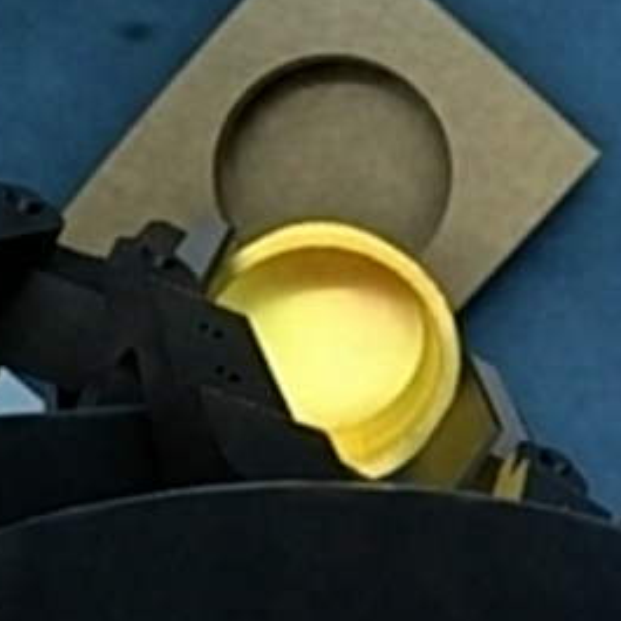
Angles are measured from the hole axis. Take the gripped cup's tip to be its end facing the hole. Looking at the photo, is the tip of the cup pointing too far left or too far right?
It's pointing too far left.
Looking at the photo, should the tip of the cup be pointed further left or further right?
It should be pointed further right.
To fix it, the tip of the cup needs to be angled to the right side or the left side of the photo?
It needs to be angled to the right side.
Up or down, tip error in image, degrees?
Up 10°
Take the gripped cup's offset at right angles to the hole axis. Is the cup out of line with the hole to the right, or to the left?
left
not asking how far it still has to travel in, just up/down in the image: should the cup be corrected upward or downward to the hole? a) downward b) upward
b
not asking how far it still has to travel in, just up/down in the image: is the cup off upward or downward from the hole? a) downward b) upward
a
